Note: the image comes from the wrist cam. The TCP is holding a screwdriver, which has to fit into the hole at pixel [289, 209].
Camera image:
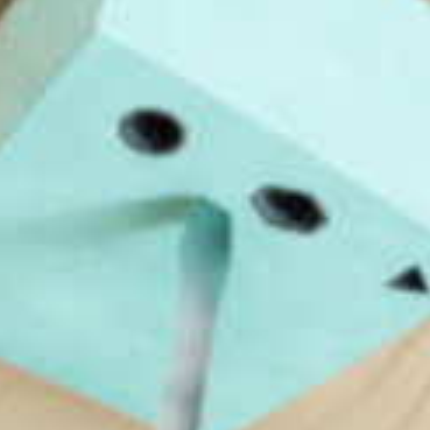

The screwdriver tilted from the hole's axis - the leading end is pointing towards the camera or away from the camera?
towards
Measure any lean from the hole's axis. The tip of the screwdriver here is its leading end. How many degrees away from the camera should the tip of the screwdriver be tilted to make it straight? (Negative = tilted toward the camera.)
4.2°
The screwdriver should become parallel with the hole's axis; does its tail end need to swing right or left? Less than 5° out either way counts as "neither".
neither
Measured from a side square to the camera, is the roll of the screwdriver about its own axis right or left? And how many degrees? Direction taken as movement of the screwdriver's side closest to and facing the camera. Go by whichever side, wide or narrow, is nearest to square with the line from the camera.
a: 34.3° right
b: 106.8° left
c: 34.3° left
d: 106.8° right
a
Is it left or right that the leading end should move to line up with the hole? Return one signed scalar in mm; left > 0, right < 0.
-9.9
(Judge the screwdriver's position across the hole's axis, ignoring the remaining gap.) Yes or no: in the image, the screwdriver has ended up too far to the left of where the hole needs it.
Yes
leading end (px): (213, 205)
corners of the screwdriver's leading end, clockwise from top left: (194, 196), (200, 193), (232, 213), (226, 216)
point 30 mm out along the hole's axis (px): (270, 402)
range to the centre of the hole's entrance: 15.3 cm
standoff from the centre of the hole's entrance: 1.2 mm
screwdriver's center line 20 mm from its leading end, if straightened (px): (196, 328)
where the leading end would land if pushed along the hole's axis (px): (214, 198)
